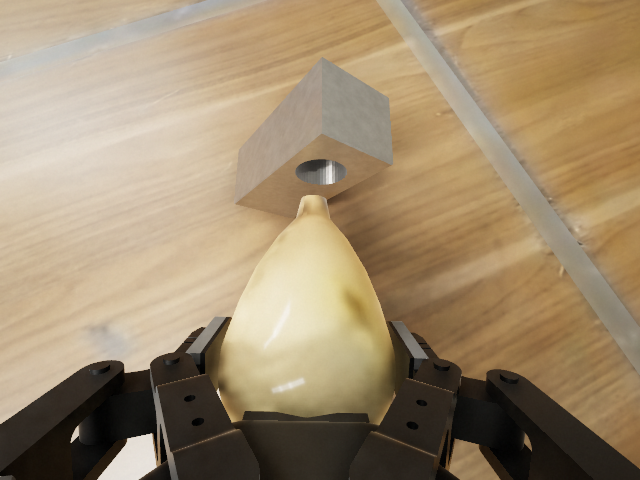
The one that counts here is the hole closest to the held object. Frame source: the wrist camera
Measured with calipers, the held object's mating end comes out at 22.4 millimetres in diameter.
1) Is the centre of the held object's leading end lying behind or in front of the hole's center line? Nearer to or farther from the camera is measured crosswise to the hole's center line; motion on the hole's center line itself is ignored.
Behind
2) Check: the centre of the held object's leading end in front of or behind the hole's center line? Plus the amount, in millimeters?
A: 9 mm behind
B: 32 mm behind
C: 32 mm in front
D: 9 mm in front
A
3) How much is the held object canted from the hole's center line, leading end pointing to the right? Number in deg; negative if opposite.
1
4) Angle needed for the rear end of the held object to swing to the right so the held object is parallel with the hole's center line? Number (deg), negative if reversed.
1
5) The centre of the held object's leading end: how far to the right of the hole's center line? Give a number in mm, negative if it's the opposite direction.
-3
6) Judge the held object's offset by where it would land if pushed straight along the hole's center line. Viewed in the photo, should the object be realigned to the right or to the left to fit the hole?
Right
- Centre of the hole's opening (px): (321, 172)
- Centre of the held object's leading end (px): (313, 198)
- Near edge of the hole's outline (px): (321, 159)
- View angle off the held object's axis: 66 deg
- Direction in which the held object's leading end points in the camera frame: [0.03, -0.96, 0.29]
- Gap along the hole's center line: 8 mm
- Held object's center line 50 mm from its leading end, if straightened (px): (312, 306)
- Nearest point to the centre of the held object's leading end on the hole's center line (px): (320, 189)
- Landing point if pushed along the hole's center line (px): (314, 182)
